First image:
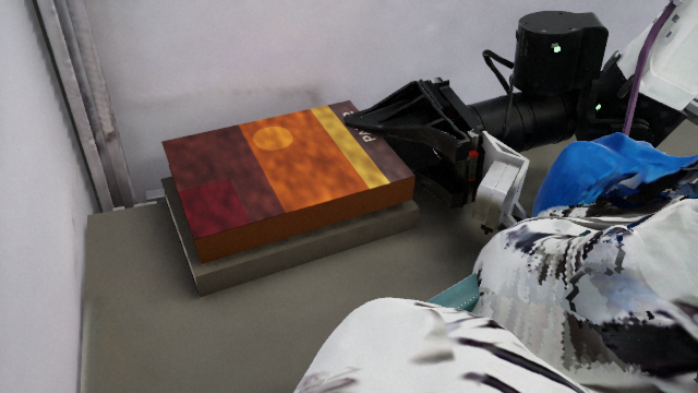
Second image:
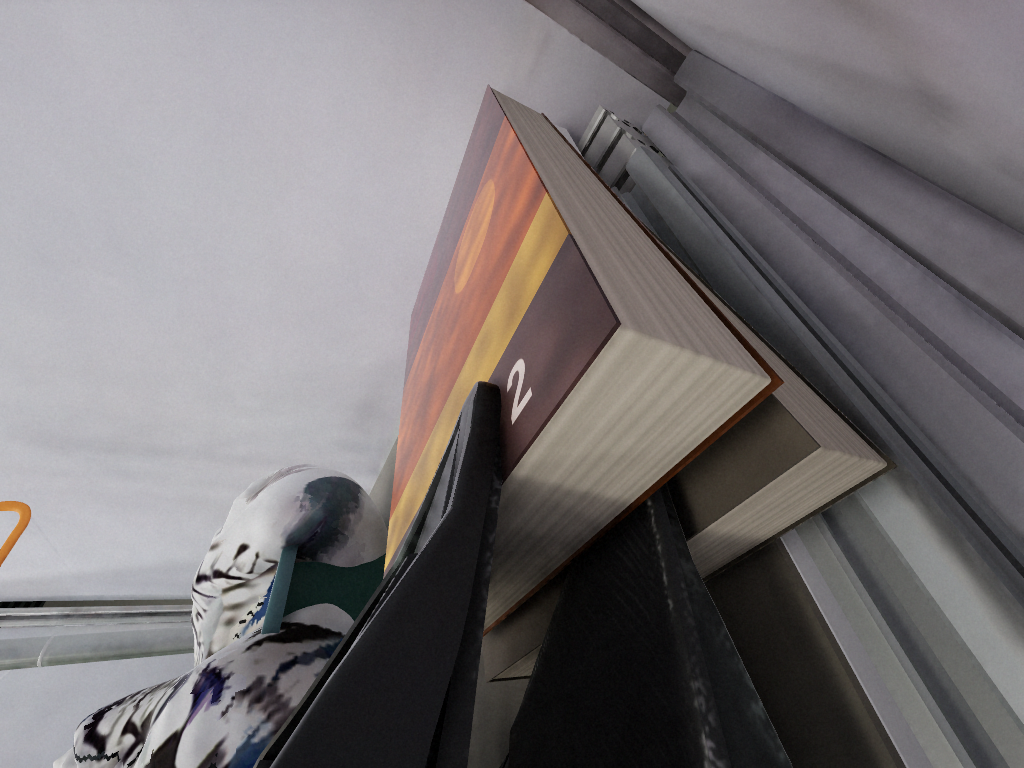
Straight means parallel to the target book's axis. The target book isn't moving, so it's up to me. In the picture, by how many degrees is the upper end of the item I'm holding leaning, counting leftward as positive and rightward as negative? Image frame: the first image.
2°
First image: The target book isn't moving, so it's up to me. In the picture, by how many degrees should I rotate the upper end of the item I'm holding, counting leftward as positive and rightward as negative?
-2°
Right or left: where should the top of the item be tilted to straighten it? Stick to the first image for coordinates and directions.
right
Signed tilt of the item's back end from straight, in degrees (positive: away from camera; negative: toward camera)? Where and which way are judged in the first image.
-2°
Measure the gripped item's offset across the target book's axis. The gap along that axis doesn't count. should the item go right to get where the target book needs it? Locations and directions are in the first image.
yes
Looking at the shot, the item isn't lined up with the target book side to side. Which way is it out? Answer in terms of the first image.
Left
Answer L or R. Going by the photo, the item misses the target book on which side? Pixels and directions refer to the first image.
L
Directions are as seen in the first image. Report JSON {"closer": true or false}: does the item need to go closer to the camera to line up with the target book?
{"closer": true}
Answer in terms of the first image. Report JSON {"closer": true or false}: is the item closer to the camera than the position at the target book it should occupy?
{"closer": false}
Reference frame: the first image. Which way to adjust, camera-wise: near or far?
Near.
